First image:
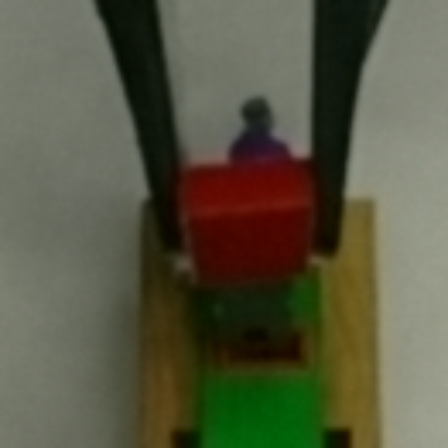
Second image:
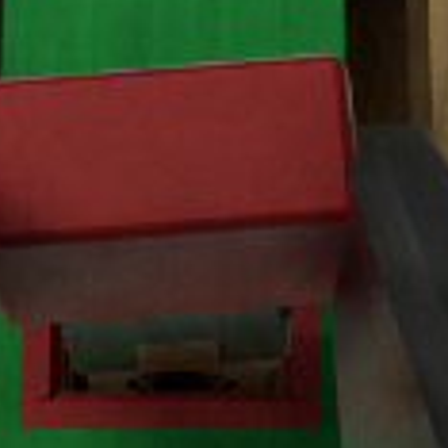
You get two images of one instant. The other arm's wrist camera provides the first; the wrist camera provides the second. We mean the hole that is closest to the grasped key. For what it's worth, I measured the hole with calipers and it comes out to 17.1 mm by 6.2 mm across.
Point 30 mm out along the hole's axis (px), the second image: (148, 236)
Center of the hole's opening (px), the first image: (260, 347)
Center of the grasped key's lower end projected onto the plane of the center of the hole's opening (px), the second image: (181, 352)
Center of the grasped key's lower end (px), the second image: (180, 345)
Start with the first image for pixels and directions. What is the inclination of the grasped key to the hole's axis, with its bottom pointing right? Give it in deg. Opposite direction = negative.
+1
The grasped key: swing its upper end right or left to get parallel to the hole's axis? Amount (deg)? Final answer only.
Right, 1°
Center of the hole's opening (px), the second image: (169, 351)
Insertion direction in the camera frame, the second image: [0.06, 0.35, 0.93]
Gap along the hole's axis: 2.2 mm
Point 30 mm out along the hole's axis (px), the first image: (258, 276)
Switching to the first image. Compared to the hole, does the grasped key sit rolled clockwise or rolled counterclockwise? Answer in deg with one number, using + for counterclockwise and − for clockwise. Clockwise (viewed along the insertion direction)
+5
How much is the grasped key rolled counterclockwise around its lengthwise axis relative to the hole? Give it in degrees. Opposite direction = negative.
+5
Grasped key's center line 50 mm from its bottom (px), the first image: (245, 192)
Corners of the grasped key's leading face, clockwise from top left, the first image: (223, 339), (287, 333), (288, 347), (225, 353)
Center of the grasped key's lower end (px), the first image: (256, 343)
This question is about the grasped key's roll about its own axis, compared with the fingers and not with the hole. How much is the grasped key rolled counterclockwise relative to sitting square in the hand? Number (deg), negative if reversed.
+5
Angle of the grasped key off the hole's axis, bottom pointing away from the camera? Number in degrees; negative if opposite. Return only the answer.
-2
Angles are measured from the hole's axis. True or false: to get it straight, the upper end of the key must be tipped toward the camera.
True
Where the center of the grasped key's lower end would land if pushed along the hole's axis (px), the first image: (256, 347)
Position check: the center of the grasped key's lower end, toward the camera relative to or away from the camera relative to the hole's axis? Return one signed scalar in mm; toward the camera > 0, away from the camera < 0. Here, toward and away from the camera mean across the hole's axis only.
-0.1
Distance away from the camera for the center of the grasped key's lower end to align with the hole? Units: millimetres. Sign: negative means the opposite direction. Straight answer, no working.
-0.1
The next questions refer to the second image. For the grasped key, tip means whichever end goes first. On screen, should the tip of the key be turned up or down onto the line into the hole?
down
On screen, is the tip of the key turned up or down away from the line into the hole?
up
